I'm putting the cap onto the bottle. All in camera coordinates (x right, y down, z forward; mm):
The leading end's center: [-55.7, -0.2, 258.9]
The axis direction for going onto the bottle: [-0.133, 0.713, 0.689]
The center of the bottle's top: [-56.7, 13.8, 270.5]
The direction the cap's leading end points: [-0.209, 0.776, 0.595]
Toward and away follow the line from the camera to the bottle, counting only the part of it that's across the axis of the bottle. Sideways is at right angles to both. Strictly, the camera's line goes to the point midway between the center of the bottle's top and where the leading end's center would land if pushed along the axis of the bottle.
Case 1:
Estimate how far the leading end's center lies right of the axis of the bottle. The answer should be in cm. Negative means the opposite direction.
-0.13
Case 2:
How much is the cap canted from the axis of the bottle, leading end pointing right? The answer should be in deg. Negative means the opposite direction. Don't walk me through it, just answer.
-5
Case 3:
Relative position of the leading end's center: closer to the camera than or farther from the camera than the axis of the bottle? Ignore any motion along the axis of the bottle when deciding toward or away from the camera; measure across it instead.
Farther
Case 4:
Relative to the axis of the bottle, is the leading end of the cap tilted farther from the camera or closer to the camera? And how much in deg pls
6° closer
